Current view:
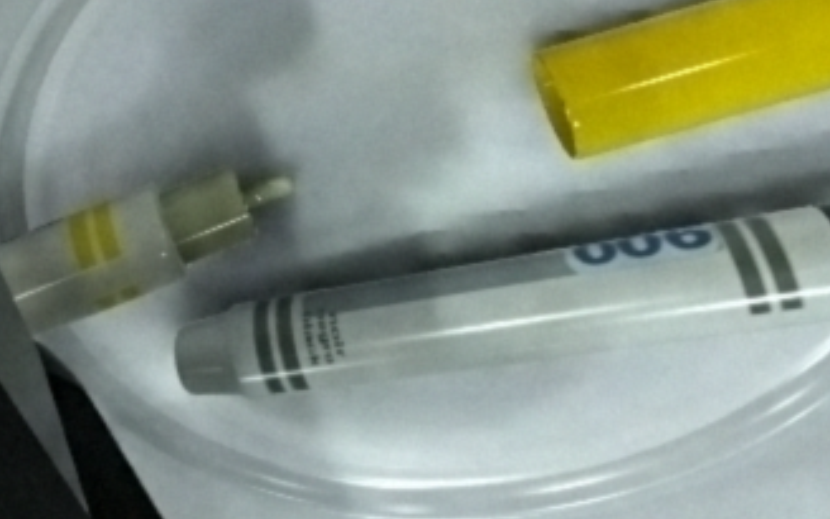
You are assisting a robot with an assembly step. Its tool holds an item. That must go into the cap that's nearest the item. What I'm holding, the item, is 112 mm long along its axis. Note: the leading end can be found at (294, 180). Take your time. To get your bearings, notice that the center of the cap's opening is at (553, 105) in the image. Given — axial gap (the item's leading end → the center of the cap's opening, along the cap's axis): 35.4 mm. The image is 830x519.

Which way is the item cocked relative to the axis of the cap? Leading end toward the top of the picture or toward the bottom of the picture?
up
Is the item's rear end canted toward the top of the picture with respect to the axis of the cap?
no
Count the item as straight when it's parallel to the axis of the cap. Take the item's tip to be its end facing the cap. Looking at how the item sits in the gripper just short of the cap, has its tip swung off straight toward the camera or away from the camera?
Its tip has swung 7.4° away from the camera.
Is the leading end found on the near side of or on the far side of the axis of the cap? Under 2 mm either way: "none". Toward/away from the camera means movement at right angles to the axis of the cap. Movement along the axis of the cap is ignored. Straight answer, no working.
far side
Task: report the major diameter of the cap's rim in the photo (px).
112
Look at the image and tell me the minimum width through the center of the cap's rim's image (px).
18
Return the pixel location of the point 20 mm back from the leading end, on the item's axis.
(165, 230)
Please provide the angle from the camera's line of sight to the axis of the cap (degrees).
80.8
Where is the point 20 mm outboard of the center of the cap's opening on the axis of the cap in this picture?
(400, 149)
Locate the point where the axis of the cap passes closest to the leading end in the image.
(288, 181)
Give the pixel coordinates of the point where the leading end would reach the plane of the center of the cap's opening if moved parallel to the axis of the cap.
(544, 108)
